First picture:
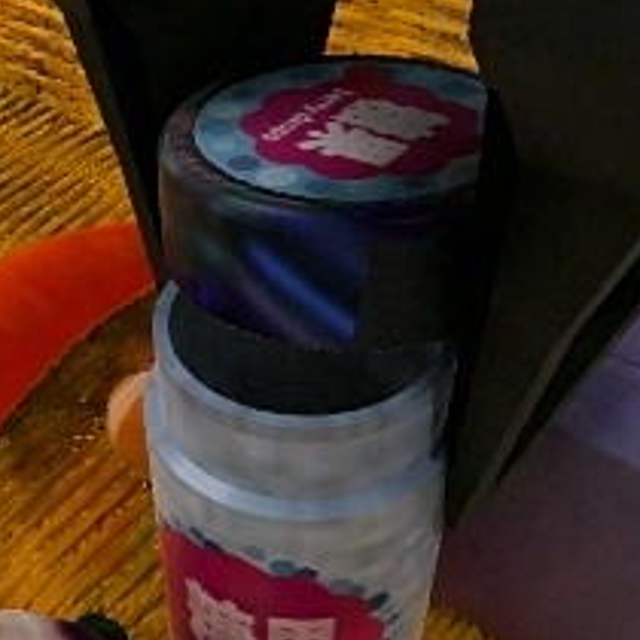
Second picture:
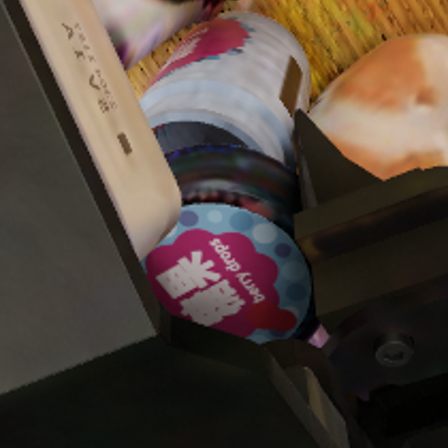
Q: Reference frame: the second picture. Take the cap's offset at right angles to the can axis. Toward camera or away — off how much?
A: 6 mm away from the camera.
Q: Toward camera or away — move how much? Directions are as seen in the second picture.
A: 6 mm toward the camera.
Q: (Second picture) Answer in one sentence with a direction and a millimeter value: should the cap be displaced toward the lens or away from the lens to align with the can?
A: It should be displaced 6 mm toward the lens.
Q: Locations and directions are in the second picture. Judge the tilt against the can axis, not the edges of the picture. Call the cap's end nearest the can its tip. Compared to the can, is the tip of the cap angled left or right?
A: Left.
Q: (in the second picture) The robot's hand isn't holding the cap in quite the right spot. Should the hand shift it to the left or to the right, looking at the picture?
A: It should shift it to the left.
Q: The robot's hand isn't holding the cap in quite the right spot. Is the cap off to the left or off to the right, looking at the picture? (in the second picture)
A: It's off to the right.
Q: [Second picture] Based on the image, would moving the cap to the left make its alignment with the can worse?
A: No
